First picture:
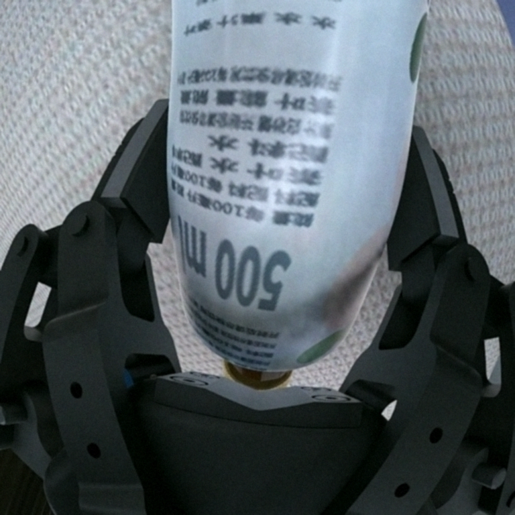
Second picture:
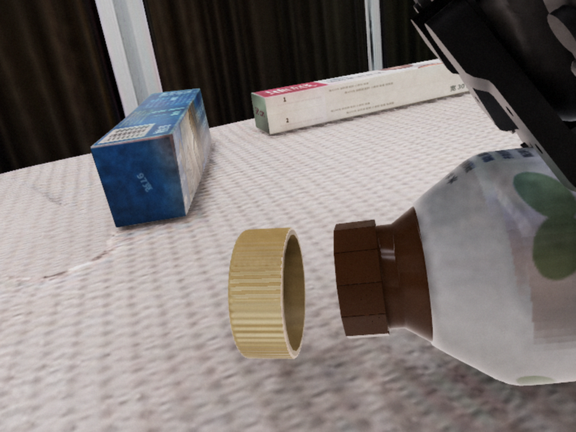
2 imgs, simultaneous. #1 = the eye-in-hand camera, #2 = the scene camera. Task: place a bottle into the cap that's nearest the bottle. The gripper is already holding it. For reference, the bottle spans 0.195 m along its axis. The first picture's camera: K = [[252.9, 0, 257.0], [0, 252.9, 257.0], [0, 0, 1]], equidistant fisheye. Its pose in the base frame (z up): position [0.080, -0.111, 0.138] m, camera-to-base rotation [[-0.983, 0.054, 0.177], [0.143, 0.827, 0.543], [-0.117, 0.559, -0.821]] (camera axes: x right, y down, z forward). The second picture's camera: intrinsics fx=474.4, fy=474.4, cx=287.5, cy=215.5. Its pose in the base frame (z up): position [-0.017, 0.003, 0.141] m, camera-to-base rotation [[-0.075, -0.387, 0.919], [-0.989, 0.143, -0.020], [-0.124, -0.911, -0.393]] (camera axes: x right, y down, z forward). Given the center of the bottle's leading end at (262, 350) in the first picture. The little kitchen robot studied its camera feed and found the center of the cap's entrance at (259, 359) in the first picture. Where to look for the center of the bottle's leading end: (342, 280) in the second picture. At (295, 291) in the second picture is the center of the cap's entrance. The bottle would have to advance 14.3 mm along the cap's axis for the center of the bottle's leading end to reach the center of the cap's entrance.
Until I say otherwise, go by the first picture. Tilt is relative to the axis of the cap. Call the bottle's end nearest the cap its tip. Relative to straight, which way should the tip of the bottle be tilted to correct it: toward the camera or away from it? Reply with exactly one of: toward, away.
toward
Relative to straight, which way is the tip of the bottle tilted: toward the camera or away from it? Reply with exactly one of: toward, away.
away
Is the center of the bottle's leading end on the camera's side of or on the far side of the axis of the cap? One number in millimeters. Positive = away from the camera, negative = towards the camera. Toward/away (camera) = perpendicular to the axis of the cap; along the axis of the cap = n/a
-3.8
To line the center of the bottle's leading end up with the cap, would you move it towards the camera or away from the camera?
Away
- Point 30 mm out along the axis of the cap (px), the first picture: (265, 322)
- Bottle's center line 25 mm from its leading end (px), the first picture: (267, 318)
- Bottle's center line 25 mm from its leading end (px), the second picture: (432, 271)
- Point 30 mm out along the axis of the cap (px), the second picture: (398, 289)
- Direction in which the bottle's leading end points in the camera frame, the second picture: [-0.97, 0.13, 0.20]
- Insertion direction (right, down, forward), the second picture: [-0.98, 0.05, 0.19]
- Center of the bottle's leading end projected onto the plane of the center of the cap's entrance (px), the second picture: (293, 281)
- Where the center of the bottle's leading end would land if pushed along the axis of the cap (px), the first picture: (259, 365)
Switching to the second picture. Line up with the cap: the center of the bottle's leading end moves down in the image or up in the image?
Down
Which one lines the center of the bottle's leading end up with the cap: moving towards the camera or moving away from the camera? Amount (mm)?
2.6 mm away
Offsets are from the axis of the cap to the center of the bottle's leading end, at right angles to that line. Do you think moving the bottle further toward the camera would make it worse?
Yes
